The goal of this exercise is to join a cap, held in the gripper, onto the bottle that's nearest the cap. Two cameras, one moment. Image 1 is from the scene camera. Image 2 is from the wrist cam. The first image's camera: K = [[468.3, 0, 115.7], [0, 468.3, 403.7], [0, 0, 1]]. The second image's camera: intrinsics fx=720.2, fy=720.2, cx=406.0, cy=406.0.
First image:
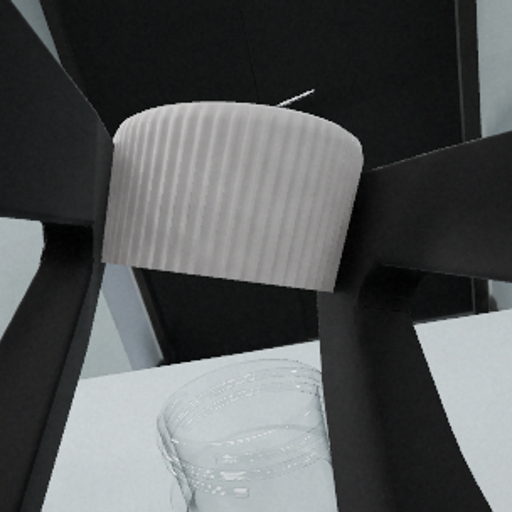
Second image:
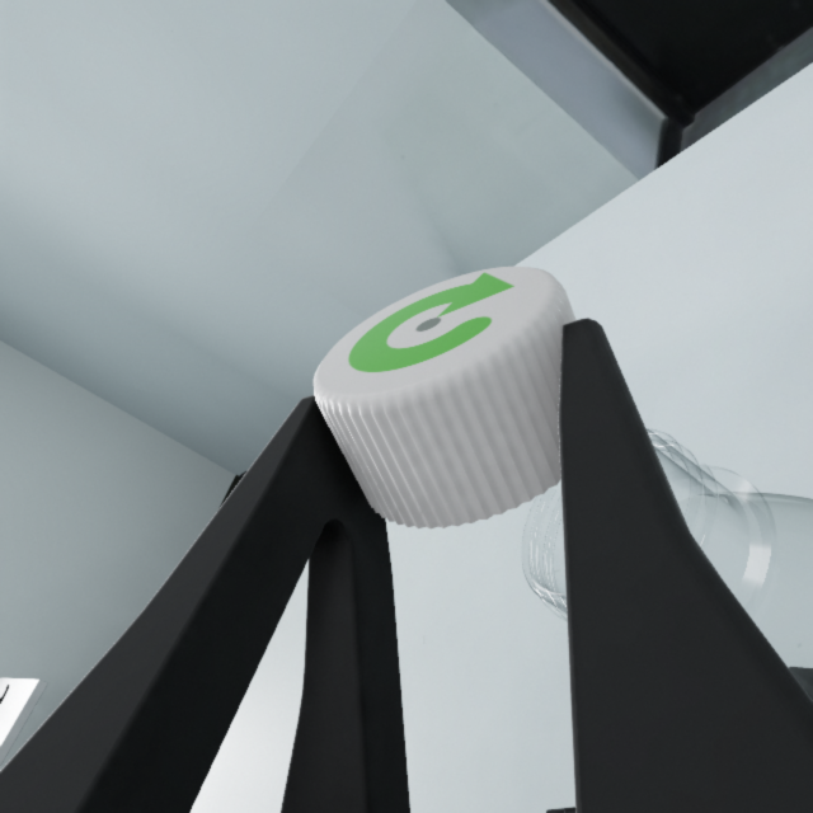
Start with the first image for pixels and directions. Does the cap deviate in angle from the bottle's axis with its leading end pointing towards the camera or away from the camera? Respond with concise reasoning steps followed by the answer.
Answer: If it were straight, the cap would be seen about 77° from end-on
It's seen about 90° from end-on
Its tail end leans 90 - 77 = 13° away from the camera, so its leading end points towards the camera
Final answer: Towards

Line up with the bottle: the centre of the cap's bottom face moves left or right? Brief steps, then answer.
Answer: Leading end at (211, 276), bottle at (236, 397)
Gap along the axis ≈ 20.6 mm
Pushed straight on, it lands at (246, 402)
Its miss has a component of 8.5 px right
Scale that way ≈ 6.47 px/mm
Offset = 8.5 / 6.47 = 1.3 mm
Final answer: Left

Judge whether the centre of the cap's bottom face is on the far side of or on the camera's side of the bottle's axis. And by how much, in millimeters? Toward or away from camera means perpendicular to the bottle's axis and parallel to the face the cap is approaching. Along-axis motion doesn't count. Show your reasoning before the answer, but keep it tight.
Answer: The first image: leading end at (211, 276), bottle at (236, 397)
The second image: leading end at (481, 442), bottle at (588, 509)
Let g be the gap along the axis, d the offset away from the first image's camera, and s the offset to the right in the first image
s ≈ 1.3 mm
In the first image it looks 17.1 mm out along the axis: 0.89 g + 0.46 d = 17.1
In the second image it looks 0.7 mm across the axis (down is positive): -0.61 d - 0.79 s = 0.7
Solving: g = 20.7 mm, d = -2.8 mm
Final answer: Camera's side, 2.8 mm

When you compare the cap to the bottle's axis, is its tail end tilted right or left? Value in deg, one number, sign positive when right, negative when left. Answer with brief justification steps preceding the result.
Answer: Leading end at (211, 276)
10 mm back along its center line: (224, 199)
If it were straight, that would be at (190, 203)
The difference has a component of 34.8 px right
At about 7.95 px/mm, that's 34.8 / 7.95 = 4.4 mm
Its tail end leans asin(4.4 / 10) = 26° that way, so its leading end points left
Final answer: 26
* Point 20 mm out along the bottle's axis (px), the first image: (202, 279)
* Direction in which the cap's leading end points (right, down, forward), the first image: [-0.12, 0.95, 0.28]
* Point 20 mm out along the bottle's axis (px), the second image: (479, 435)
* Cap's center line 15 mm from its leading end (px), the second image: (435, 339)
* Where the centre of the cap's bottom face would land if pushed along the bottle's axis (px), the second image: (596, 521)

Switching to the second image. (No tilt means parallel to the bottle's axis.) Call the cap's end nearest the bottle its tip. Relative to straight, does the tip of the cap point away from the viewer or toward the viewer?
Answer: away

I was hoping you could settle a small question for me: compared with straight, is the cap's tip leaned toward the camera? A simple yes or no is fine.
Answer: No
